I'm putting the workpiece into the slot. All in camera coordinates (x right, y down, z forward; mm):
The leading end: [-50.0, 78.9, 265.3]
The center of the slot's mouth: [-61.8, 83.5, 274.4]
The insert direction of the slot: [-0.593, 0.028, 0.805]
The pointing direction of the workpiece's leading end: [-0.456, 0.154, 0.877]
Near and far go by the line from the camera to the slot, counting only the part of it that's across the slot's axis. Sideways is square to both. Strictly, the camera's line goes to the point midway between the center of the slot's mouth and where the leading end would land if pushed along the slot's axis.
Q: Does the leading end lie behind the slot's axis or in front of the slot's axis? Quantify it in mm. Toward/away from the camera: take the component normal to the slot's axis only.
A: 1 mm behind
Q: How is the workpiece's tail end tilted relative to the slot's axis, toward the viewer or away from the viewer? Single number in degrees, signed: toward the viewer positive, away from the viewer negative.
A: 11
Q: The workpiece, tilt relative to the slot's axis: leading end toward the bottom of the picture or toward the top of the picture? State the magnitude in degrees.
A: 1° down
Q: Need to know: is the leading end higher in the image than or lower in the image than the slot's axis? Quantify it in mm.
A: 6 mm higher
